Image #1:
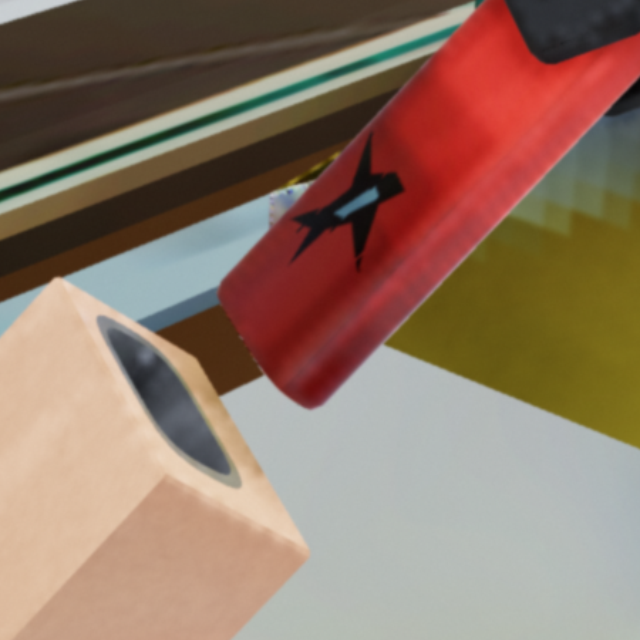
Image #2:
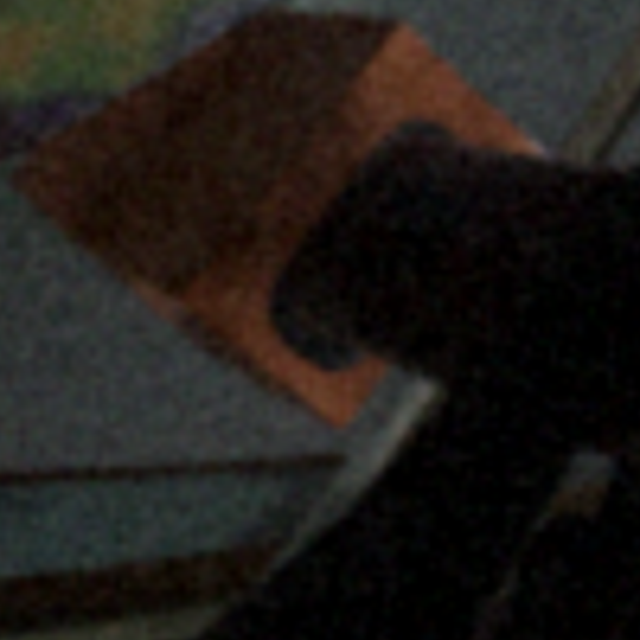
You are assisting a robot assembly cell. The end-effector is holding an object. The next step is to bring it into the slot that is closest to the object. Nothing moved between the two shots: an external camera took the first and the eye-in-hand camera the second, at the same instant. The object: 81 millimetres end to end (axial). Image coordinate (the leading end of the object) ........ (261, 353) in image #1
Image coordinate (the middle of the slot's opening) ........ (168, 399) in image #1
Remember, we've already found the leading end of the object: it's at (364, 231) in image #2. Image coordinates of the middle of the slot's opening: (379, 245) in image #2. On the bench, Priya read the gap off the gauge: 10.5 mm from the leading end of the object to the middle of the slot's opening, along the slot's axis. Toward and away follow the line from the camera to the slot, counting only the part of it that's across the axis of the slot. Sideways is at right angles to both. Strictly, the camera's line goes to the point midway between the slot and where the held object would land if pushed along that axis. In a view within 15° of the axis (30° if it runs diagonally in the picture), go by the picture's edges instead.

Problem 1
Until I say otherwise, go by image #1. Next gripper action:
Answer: Shift the object 4 mm to the left and 6 mm nearer to the camera. Then slide it straight in.
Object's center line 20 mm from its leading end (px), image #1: (372, 235)
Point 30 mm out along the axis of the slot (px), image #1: (336, 218)
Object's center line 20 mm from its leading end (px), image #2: (454, 259)
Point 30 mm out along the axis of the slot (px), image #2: (514, 289)
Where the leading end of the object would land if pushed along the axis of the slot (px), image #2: (323, 218)
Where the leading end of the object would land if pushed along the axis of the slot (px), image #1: (204, 414)
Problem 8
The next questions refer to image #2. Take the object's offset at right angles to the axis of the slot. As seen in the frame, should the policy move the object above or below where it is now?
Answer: Below
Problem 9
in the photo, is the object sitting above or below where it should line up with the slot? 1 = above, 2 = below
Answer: 1
